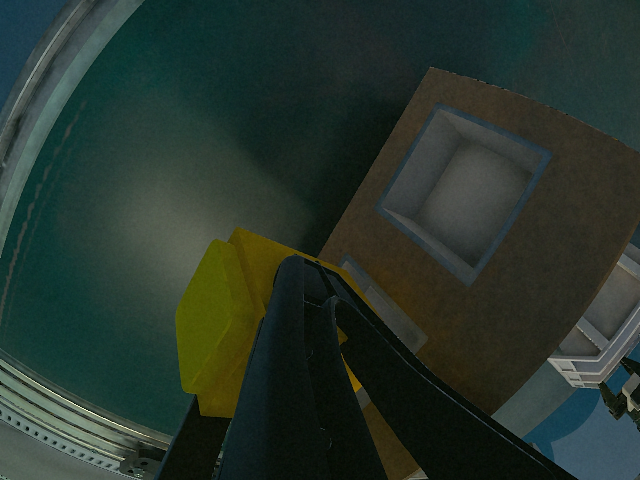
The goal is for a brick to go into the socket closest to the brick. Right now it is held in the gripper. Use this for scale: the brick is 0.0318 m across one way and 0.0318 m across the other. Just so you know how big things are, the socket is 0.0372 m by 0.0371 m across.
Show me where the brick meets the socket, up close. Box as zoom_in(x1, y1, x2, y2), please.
zoom_in(110, 90, 500, 480)
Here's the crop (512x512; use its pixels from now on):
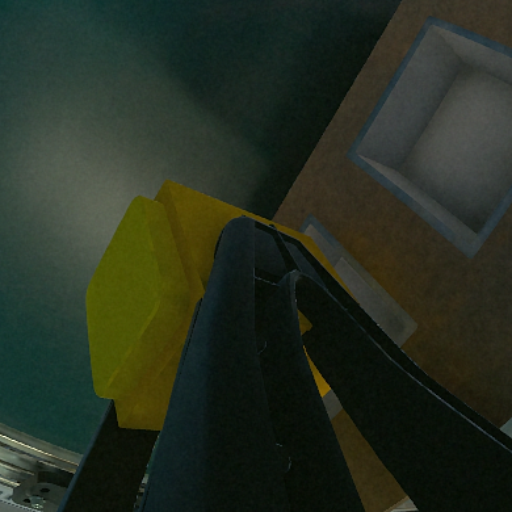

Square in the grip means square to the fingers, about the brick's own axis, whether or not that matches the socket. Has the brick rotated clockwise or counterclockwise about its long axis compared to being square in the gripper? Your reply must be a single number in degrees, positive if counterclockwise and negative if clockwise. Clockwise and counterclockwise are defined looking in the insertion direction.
8

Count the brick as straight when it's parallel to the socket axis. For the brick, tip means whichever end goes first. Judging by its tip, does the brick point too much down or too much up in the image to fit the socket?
down

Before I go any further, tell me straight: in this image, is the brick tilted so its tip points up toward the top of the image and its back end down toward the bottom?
No
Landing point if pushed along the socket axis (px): (329, 329)
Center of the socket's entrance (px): (312, 326)

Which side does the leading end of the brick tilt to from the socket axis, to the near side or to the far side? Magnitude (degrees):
Near side, 1 deg
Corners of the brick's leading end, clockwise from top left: (310, 236), (385, 336), (286, 429), (238, 326)

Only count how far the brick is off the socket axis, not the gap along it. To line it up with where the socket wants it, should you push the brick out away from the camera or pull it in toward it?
Push out

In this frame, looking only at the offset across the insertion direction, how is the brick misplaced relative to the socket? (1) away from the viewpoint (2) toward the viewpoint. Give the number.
2

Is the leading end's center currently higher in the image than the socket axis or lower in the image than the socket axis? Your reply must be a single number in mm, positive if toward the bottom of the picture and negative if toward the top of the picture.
1.2

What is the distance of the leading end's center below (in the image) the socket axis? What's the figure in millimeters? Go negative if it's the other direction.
1.2
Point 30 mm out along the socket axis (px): (213, 332)

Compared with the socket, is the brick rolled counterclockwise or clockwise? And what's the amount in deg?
Clockwise, 1 deg
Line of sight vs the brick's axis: 45 deg
